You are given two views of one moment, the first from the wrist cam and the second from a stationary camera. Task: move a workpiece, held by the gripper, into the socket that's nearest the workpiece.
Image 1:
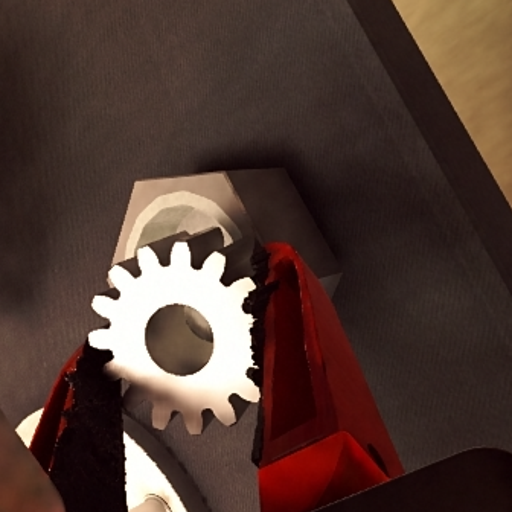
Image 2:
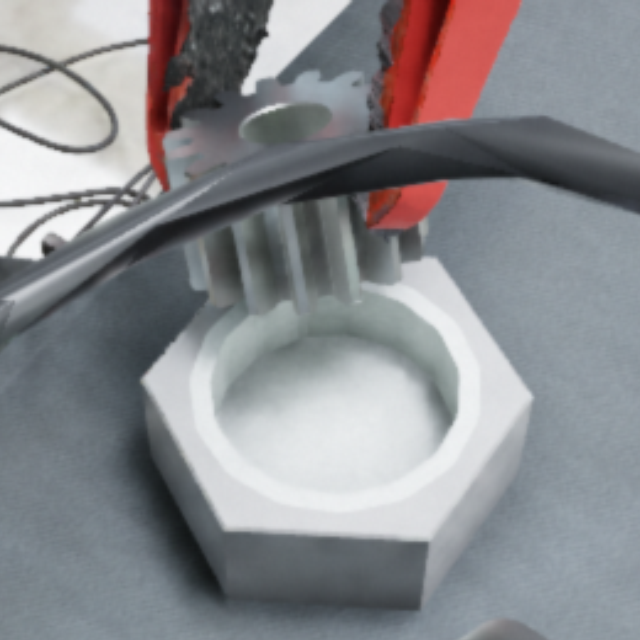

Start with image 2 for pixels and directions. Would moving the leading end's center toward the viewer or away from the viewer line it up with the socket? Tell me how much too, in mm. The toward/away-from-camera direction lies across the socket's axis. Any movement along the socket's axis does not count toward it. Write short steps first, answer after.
Image 2: leading end at (307, 254), socket at (334, 386)
Image 1: leading end at (213, 312), socket at (185, 283)
Let g be the gap along the axis, d the offset away from image 2's camera, and s the offset to the right in image 2
s ≈ -5.2 mm
In image 2 it looks 22.8 mm out along the axis: 0.56 g + 0.83 d + 0.01 s = 22.8
In image 1 it looks -5.3 mm out along the axis: 0.71 g - 0.55 d + 0.44 s = -5.3
Solving: g = 11.2 mm, d = 20.0 mm
=> Toward, 20.0 mm
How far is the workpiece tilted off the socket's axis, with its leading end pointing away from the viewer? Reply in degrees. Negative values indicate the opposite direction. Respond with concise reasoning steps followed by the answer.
If it were straight, the workpiece would be seen about 38° from end-on
It's seen about 62° from end-on
Its back end leans 62 - 38 = 24° away from the viewer, so its leading end points toward the viewer
=> -24
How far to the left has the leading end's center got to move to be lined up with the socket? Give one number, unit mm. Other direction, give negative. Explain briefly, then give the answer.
Leading end at (307, 254), socket at (334, 386)
Gap along the axis ≈ 11.2 mm
Pushed straight in, it lands at (307, 293)
Its miss has a component of 29.6 px to the left
Scale that way ≈ 5.66 px/mm
Offset = 29.6 / 5.66 = 5.2 mm
=> -5.2
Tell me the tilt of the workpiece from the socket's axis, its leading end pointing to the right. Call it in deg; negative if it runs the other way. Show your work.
Leading end at (307, 254)
20 mm back along its center line: (289, 150)
If it were straight, that would be at (308, 179)
The difference has a component of 19.3 px to the left
At about 6.02 px/mm, that's 19.3 / 6.02 = 3.2 mm
Its back end leans asin(3.2 / 20) = 9° that way, so its leading end points to the right
=> 9
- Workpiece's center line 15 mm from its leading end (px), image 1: (194, 327)
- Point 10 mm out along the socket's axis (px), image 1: (158, 289)
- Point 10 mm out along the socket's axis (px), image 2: (335, 353)
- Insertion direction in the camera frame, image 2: [0.07, 0.51, 0.86]
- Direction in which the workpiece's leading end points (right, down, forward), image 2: [0.20, 0.80, 0.57]
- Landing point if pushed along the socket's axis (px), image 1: (242, 304)
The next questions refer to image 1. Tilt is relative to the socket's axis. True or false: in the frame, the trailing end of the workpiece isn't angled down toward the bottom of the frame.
False
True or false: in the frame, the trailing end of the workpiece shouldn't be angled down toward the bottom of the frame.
True
